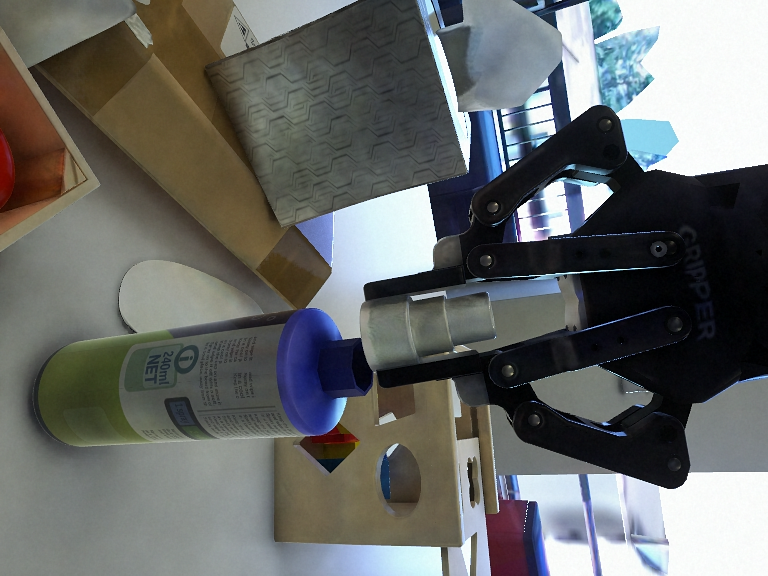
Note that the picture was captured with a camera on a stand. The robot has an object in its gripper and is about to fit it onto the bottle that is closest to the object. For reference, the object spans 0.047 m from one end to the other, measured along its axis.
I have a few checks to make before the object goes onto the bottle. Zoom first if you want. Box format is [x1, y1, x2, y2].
[270, 180, 520, 430]
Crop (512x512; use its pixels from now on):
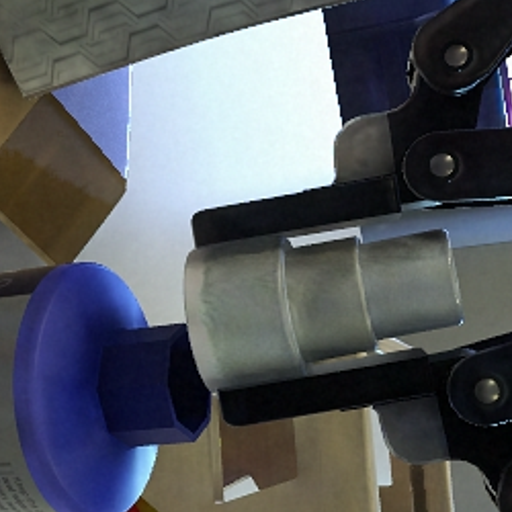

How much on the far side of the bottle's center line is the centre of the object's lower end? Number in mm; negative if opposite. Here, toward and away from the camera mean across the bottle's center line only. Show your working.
Leading end at (204, 321), bottle at (190, 382)
Gap along the axis ≈ 5.2 mm
Pushed straight on, it lands at (179, 324)
Its miss has a component of 4.9 px toward the camera
Scale that way ≈ 2.15 px/mm
Offset = 4.9 / 2.15 = 2.3 mm
Answer: -2.3

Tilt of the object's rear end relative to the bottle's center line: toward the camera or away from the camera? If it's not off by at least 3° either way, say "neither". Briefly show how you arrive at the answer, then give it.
If it were straight, the object would be seen about 67° from end-on
It's seen about 76° from end-on
Its rear end leans 76 - 67 = 9° away from the camera, so its leading end points toward the camera
Answer: away

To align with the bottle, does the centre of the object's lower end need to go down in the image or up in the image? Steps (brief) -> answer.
Leading end at (204, 321), bottle at (190, 382)
Gap along the axis ≈ 5.2 mm
Pushed straight on, it lands at (179, 324)
Its miss has a component of 58.1 px up in the image
Scale that way ≈ 5.33 px/mm
Offset = 58.1 / 5.33 = 10.9 mm
Answer: down

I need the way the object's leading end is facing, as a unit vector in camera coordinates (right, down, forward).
[-0.96, 0.18, 0.20]

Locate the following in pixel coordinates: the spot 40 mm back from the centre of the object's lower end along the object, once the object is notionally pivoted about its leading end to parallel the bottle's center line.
(415, 296)
